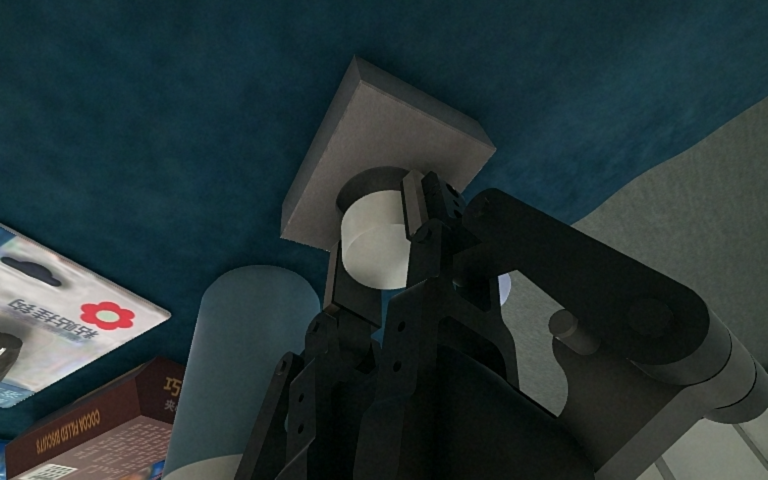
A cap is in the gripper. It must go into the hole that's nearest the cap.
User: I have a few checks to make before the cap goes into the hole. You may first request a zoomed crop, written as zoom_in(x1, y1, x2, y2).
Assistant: zoom_in(300, 140, 470, 310)
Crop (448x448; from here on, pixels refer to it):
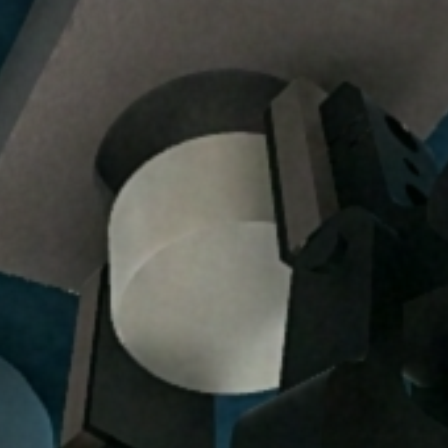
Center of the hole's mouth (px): (217, 175)
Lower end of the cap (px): (229, 230)
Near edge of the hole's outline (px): (194, 72)
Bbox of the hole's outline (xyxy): [92, 68, 338, 265]
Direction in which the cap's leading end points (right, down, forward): [-0.09, -0.69, 0.72]
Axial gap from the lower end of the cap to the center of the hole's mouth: 10.6 mm
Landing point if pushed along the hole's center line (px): (219, 185)
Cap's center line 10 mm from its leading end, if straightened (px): (240, 276)
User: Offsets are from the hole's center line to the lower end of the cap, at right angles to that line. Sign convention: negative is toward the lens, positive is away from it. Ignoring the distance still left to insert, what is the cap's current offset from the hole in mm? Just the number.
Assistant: 2.1
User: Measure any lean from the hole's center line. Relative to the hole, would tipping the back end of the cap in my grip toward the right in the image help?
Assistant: Yes
